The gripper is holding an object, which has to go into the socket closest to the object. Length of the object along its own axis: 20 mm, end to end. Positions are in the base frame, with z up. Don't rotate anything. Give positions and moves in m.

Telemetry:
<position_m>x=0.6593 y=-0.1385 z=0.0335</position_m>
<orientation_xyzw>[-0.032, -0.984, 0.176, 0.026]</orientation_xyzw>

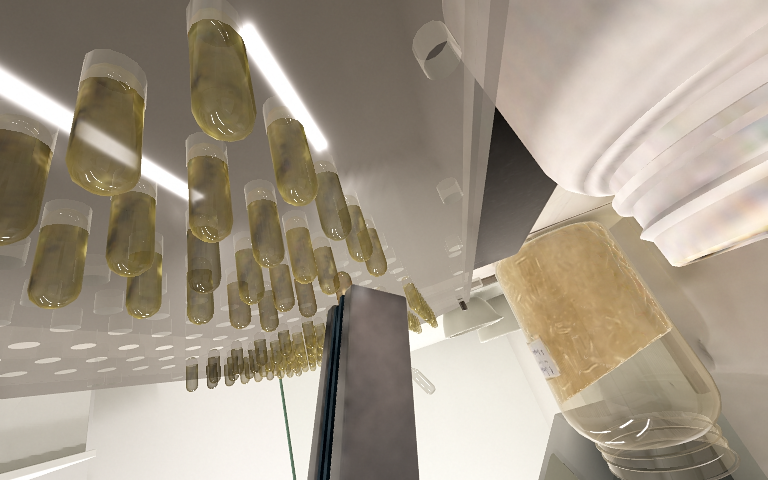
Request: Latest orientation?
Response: [-0.032, -0.984, 0.176, 0.026]
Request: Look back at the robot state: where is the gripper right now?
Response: x=0.6593 y=-0.1385 z=0.0335
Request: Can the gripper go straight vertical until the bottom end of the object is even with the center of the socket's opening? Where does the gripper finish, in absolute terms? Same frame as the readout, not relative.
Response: x=0.6593 y=-0.1385 z=0.0291
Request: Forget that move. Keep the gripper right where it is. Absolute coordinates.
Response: x=0.6593 y=-0.1385 z=0.0335
